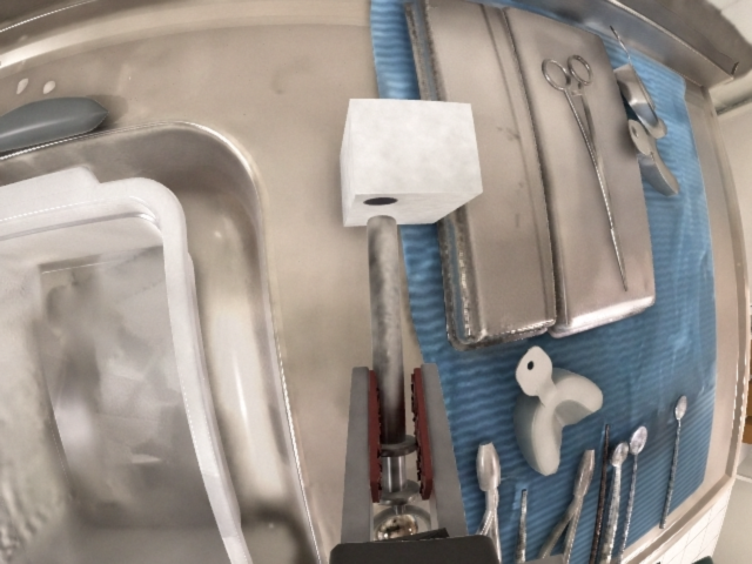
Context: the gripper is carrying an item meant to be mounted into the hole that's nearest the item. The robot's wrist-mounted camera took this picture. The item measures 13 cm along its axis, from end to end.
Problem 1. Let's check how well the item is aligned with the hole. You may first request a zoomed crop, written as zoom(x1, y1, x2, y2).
zoom(290, 130, 470, 310)
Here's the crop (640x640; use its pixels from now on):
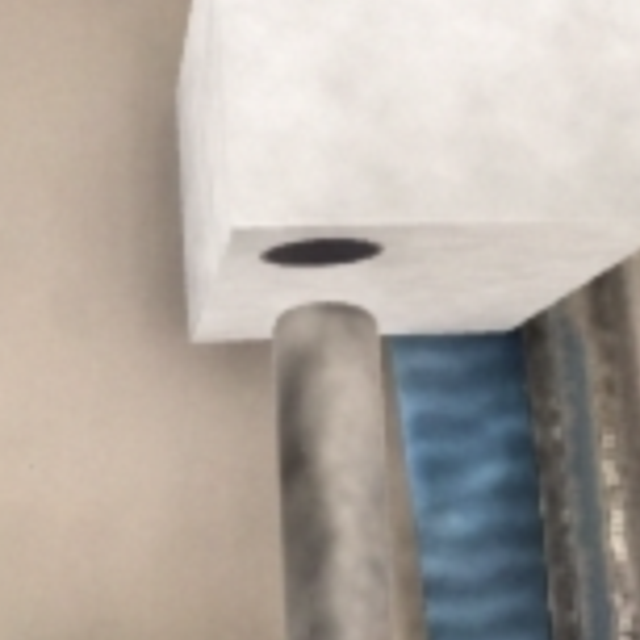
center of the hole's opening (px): (321, 253)
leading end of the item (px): (324, 310)
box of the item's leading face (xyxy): [272, 295, 376, 324]
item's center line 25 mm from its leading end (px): (339, 572)
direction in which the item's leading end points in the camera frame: [-0.06, -0.99, 0.11]
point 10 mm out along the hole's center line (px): (328, 349)
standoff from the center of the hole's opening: 7.6 mm
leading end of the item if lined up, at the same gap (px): (327, 326)
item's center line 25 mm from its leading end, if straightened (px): (342, 573)
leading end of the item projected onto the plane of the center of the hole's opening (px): (318, 233)
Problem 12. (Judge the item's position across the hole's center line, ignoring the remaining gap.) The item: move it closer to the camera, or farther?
Farther
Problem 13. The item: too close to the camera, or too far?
Too close
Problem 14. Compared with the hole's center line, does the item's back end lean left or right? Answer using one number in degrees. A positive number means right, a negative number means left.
-0.4
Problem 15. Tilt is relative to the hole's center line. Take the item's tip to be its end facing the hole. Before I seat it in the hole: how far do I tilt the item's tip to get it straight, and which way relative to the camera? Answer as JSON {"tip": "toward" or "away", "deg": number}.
{"tip": "toward", "deg": 4.9}
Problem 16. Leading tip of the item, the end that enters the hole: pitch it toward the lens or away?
Toward the lens
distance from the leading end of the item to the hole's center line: 8.2 mm
